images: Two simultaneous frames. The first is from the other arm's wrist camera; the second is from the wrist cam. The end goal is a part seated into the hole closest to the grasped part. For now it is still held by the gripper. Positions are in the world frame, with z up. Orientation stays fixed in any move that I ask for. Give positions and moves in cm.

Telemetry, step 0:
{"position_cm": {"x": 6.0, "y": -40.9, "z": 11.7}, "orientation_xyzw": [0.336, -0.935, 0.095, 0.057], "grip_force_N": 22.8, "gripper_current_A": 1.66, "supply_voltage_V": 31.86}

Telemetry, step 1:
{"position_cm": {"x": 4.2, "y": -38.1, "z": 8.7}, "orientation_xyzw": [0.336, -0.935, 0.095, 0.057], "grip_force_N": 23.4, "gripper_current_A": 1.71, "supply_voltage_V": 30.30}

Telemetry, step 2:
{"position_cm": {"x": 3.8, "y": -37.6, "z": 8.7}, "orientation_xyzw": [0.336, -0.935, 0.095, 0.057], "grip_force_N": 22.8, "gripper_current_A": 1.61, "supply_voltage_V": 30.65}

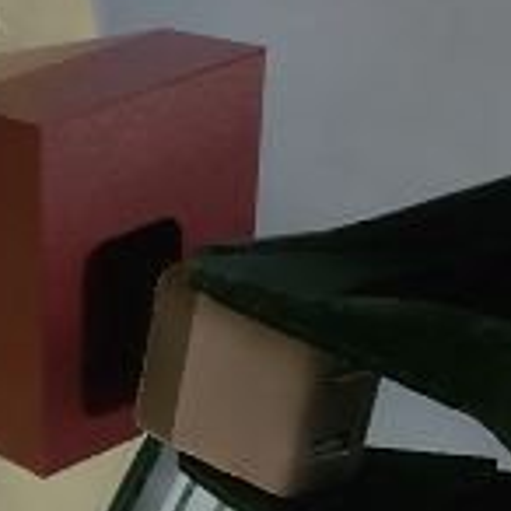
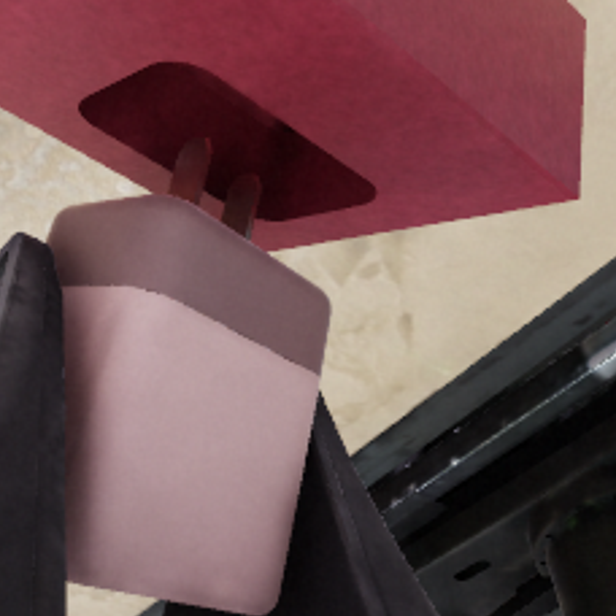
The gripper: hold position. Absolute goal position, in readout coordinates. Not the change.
{"x": 3.8, "y": -37.6, "z": 8.7}
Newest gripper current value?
1.61 A
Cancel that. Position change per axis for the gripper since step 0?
{"x": -2.2, "y": 3.3, "z": -3.0}
